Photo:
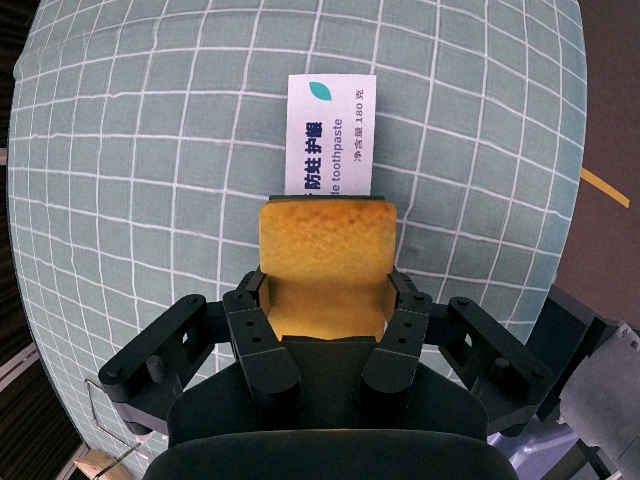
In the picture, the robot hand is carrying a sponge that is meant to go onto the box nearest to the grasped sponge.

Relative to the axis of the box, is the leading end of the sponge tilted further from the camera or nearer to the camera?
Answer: nearer
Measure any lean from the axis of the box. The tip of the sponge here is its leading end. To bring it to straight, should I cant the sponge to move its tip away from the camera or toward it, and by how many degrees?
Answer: Tip away from the camera, 3°
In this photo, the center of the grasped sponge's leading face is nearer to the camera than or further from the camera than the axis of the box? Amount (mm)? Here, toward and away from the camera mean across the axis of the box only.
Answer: 10 mm further
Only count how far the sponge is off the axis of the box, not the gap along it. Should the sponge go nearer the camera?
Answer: Yes
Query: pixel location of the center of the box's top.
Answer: [325, 255]
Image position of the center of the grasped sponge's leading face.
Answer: [326, 274]
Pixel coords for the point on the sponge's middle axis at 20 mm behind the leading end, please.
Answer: [326, 288]
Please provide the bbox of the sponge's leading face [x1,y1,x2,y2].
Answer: [268, 194, 383, 336]
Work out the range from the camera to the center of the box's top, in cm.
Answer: 17.5 cm
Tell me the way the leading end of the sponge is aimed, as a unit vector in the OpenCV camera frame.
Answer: [0.02, -0.30, 0.95]
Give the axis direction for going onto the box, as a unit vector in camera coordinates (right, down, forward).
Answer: [0.02, -0.26, 0.97]
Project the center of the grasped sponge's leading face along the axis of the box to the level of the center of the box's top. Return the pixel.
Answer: [326, 271]
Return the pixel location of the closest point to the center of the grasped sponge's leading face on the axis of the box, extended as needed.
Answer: [325, 257]
